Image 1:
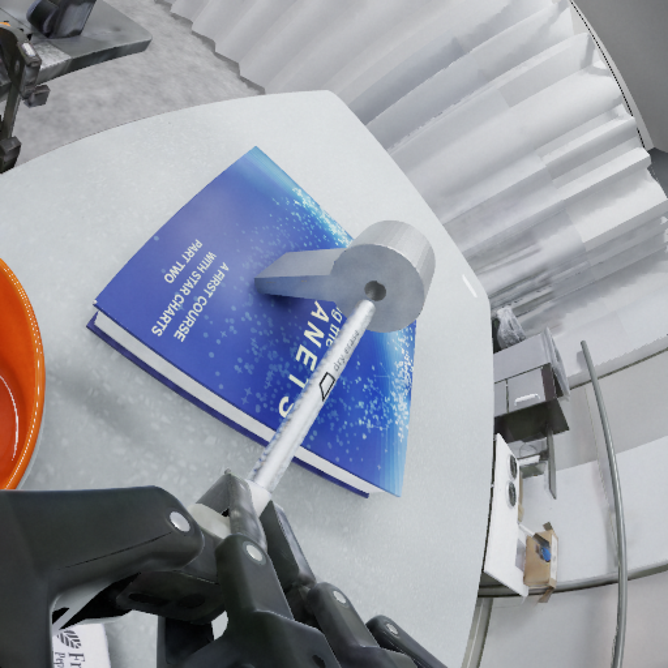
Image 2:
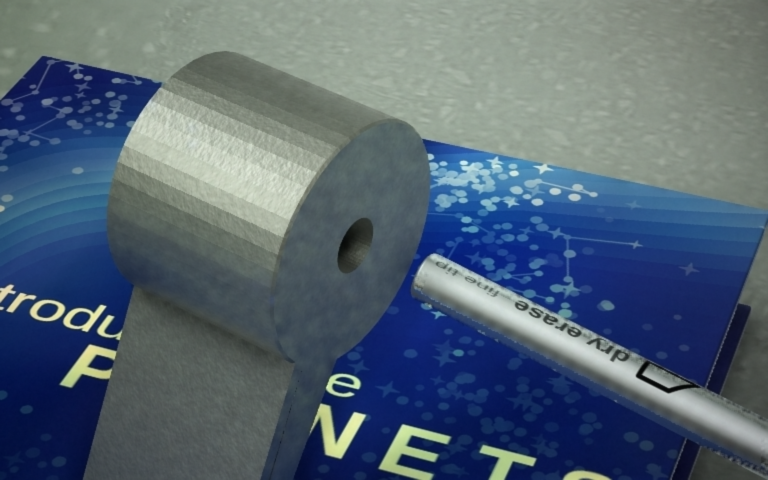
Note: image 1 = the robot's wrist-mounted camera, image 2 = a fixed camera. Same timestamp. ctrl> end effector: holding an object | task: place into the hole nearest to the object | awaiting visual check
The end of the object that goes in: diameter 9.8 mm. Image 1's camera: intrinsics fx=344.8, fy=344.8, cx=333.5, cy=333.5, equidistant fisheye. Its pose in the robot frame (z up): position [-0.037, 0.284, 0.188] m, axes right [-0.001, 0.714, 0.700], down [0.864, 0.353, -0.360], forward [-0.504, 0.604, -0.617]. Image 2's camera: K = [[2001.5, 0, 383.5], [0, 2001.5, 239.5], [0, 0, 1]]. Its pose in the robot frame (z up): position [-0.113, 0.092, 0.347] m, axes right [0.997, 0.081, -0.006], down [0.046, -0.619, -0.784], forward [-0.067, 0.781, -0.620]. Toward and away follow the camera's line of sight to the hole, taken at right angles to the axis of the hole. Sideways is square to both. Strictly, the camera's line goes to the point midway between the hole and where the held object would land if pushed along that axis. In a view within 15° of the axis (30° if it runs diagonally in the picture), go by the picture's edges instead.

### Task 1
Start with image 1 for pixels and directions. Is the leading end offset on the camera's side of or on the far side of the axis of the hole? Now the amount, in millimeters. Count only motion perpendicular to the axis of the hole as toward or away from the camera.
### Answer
far side, 0.6 mm

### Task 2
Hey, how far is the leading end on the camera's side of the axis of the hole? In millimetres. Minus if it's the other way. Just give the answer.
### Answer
-0.6

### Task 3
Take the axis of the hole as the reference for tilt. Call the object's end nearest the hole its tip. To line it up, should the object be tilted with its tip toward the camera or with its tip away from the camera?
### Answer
Tilt it 9° with its tip away from the camera.

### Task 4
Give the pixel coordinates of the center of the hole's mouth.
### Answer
(375, 291)

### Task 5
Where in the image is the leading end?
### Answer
(366, 306)

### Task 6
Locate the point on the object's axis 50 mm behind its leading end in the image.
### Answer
(320, 383)

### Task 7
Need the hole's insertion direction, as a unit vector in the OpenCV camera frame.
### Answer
[0.37, -0.55, 0.75]

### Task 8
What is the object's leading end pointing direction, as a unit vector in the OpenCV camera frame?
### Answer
[0.42, -0.65, 0.64]

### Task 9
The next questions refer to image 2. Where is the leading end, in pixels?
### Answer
(422, 274)

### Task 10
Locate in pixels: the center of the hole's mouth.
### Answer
(355, 245)

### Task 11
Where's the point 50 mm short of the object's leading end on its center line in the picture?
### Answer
(652, 390)

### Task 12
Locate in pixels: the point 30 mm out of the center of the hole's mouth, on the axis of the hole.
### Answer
(482, 303)

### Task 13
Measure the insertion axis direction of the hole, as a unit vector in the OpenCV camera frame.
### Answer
[-0.81, -0.36, 0.46]

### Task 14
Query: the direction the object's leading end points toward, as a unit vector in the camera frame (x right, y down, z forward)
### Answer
[-0.84, -0.42, 0.33]

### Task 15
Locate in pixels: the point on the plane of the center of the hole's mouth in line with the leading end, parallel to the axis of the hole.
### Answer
(357, 245)

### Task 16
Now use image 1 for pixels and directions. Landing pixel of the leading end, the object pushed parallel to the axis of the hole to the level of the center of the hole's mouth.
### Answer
(375, 292)
